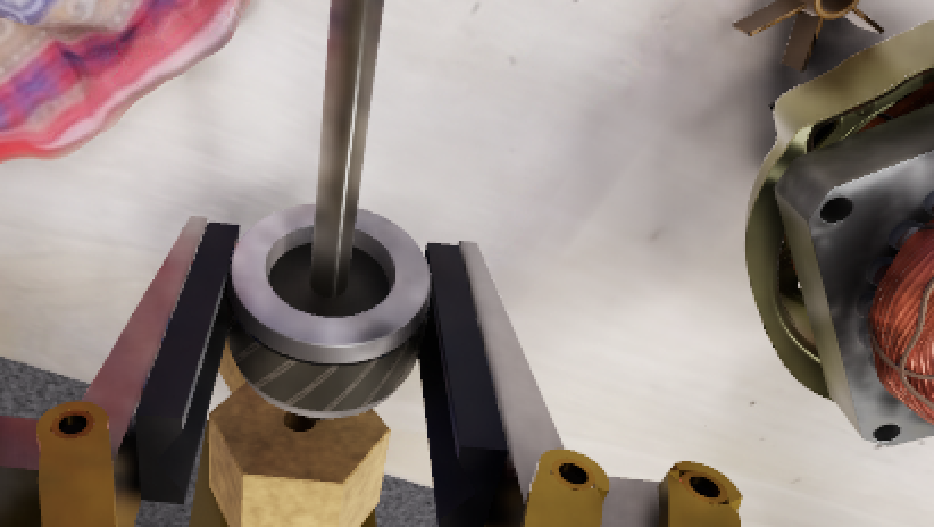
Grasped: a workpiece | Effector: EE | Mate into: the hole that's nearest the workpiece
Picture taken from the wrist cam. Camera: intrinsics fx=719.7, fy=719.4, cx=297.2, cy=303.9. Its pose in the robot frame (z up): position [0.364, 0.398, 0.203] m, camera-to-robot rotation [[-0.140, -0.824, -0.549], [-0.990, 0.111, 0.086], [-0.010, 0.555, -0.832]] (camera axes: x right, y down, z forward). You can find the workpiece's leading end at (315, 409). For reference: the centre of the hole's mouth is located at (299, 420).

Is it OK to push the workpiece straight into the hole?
Not yet. Tilt the workpiece's rear end 14.6° away from the camera, pivoting on its leading end. Move the workpiece 4.2 mm left and 0.6 mm towards the camera. Then push it straight in.
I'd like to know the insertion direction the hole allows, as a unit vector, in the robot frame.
[-0.98, 0.20, 0.00]
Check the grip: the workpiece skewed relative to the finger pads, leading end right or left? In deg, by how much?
0.7° right
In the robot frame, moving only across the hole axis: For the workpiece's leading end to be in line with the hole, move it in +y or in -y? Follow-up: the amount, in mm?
4.2 mm +y
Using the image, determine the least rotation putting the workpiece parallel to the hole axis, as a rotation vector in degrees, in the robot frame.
[3, 14, -1]
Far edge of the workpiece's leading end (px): (316, 396)
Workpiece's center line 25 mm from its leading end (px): (321, 352)
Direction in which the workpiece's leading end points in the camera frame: [-0.04, 0.66, 0.75]
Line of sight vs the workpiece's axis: 33.6°
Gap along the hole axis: 3.8 mm
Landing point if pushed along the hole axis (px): (314, 420)
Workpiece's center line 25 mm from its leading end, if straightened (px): (323, 334)
